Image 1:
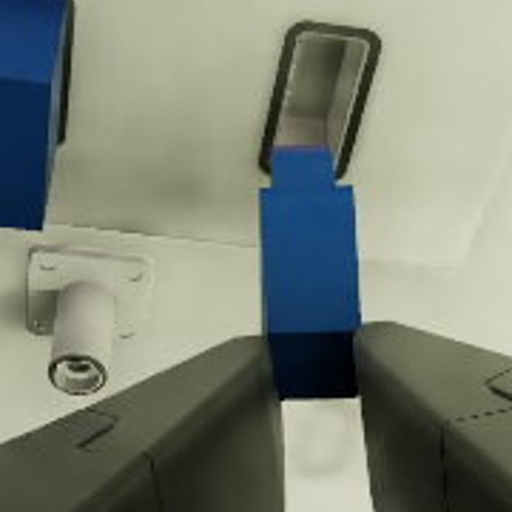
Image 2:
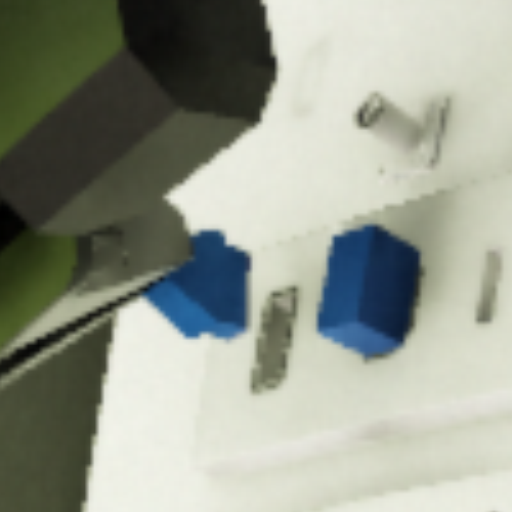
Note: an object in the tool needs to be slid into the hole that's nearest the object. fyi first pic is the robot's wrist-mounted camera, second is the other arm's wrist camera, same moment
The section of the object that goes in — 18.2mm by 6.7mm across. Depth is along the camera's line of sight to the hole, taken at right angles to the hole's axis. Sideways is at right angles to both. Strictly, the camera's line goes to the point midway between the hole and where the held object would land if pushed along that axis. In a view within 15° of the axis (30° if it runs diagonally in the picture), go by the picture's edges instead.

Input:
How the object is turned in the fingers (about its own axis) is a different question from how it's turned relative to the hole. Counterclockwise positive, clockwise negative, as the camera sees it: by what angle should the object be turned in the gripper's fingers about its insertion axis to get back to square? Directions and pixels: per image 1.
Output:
7°
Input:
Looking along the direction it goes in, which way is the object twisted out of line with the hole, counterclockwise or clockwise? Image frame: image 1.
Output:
It's twisted 10° counterclockwise out of line.
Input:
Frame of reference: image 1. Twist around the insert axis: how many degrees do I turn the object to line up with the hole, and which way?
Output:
10°, clockwise
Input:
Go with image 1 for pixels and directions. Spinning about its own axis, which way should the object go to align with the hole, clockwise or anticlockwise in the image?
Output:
It should go clockwise.
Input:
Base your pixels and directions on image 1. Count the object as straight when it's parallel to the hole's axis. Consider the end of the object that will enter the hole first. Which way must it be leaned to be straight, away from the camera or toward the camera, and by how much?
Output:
Toward the camera, 4°
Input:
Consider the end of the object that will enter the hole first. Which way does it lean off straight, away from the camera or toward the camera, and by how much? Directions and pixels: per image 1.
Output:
Away from the camera, 4°
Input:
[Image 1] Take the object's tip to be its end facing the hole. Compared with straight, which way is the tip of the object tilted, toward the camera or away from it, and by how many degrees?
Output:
Away from the camera, 4°
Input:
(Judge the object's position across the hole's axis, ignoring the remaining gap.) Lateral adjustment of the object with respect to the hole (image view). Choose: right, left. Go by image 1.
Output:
Right
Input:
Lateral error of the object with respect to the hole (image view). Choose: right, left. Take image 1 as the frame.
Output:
Left
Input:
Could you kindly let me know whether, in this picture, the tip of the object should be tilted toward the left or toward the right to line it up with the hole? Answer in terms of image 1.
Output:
The tip should be tilted toward the right.
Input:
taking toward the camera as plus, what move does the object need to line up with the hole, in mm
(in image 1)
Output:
+4.0 mm
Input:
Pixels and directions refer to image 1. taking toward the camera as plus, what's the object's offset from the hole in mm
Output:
-4.0 mm
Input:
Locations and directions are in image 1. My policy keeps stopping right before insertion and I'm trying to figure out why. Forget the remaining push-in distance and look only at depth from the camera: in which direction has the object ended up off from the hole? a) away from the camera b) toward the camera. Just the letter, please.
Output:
a
